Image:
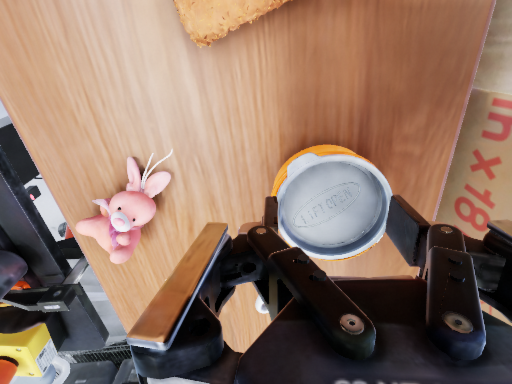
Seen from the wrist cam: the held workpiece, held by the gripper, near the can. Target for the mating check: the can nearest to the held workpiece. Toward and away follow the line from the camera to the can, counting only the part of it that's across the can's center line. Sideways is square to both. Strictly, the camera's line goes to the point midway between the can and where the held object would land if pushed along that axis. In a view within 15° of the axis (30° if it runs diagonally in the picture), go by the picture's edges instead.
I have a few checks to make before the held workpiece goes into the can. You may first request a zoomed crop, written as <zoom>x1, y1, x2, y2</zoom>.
<zoom>220, 80, 440, 300</zoom>
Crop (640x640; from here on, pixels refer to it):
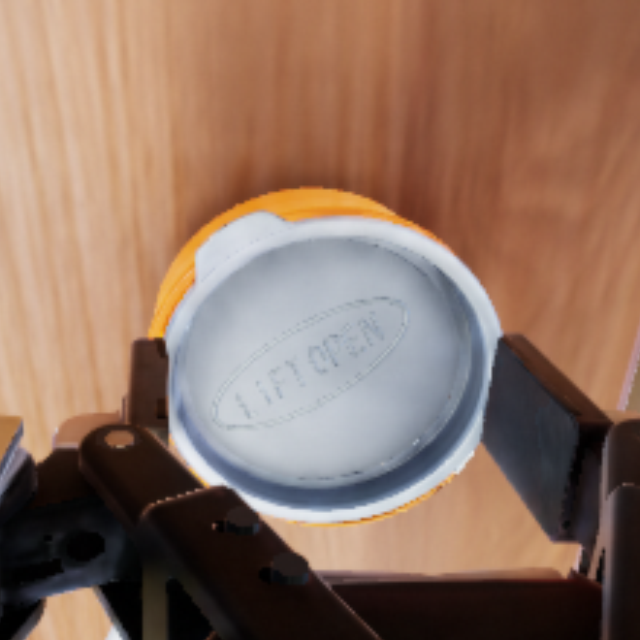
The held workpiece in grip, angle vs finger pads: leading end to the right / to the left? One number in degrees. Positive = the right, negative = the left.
0
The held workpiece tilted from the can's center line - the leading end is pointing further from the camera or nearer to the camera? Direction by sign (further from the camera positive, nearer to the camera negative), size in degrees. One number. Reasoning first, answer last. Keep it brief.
If it were straight, the held workpiece would be seen about 36° from end-on
It's seen about 27° from end-on
Its tail end leans 36 - 27 = 9° nearer to the camera, so its leading end points further from the camera
Final answer: +9
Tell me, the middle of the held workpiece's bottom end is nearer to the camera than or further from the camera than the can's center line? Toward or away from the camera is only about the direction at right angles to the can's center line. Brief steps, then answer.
Leading end at (318, 363), can at (347, 424)
Gap along the axis ≈ 8.7 mm
Pushed straight in, it lands at (309, 341)
Its miss has a component of 91.2 px nearer to the camera
Scale that way ≈ 3.63 px/mm
Offset = 91.2 / 3.63 = 25.1 mm
Final answer: Nearer
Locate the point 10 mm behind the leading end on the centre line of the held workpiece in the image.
(328, 385)
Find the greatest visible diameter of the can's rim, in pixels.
279 px
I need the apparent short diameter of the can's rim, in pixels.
208 px
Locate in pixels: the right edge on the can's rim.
(483, 373)
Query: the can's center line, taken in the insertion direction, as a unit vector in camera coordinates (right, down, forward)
[-0.01, -0.51, 0.86]
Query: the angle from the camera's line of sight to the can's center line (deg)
40°
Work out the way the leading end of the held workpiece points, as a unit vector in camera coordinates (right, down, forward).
[0.06, -0.39, 0.92]
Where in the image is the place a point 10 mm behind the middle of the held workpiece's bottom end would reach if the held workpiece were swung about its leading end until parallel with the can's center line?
(330, 391)
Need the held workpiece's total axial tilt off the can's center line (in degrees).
9°
